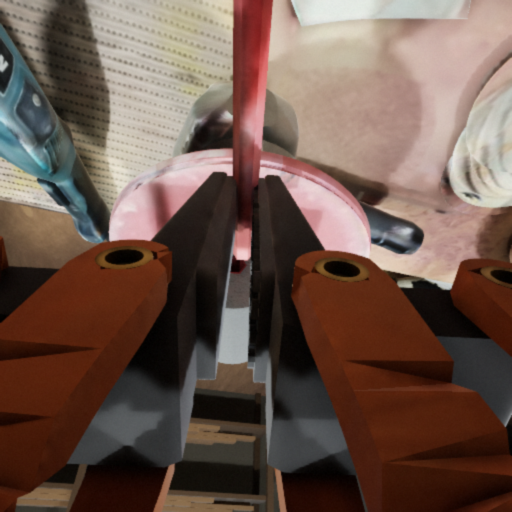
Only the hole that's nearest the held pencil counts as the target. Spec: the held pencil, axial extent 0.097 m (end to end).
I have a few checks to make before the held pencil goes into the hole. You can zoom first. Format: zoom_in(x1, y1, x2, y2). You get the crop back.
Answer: zoom_in(160, 190, 290, 320)
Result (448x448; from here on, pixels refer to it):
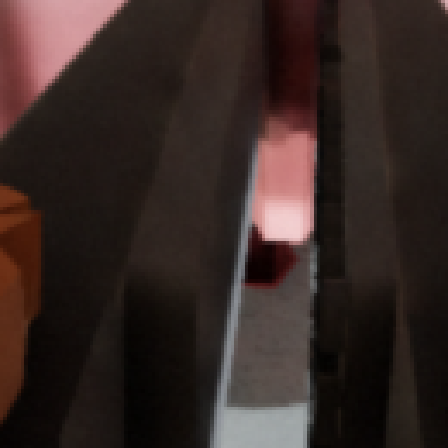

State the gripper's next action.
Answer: Shift the held pencil 3.1 mm left and 3.8 mm farther from the camera. Then push it straight in.

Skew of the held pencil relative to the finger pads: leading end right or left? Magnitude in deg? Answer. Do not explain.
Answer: right, 0.1°
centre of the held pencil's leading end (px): [285, 216]
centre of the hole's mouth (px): [255, 256]
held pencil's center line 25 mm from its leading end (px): [292, 42]
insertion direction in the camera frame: [-0.06, 0.62, 0.78]
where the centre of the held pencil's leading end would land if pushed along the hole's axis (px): [281, 284]
